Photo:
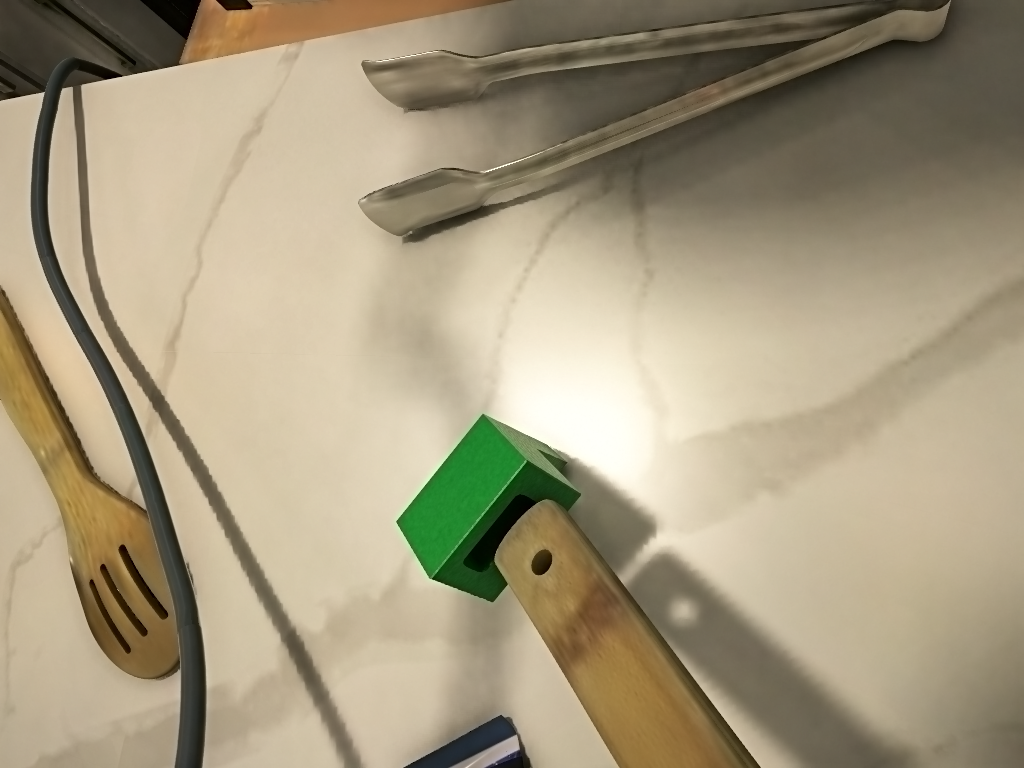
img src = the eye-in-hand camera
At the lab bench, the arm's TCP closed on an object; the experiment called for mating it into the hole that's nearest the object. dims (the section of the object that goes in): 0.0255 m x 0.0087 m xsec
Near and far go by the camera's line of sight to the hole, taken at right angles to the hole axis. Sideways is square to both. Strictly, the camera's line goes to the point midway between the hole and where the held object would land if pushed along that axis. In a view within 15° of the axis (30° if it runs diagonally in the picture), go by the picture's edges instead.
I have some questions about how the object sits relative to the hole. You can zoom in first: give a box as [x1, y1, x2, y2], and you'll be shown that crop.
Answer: [390, 340, 780, 730]
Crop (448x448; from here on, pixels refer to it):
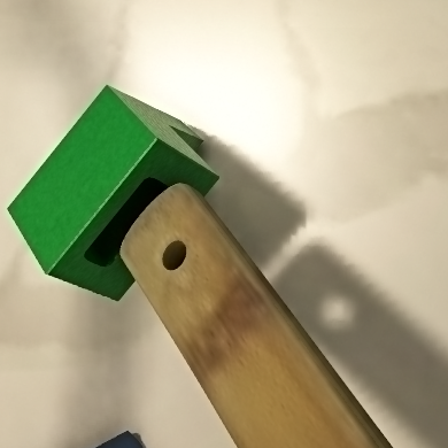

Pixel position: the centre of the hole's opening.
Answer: [127, 222]

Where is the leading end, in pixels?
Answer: [152, 214]

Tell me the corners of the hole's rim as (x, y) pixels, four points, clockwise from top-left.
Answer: [148, 174], [173, 188], [107, 269], [80, 257]

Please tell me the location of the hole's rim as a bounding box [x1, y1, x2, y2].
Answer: [80, 174, 173, 269]

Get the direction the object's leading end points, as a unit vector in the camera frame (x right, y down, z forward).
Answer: [-0.39, -0.41, 0.82]

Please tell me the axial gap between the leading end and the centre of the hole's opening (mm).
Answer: 2.6

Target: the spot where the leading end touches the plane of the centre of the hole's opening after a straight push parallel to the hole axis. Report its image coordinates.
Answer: [147, 209]

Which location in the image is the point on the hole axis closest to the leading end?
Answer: [132, 228]

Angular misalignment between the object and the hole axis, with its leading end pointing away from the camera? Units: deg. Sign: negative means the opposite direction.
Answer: 5

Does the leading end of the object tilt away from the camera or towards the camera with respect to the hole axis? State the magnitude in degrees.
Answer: 5 deg away

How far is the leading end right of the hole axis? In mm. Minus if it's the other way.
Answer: 6.2

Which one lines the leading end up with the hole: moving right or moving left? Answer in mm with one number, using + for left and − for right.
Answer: 6.2

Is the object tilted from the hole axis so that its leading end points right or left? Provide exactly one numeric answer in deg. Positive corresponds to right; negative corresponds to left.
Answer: 4

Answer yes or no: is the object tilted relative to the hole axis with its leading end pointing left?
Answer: No
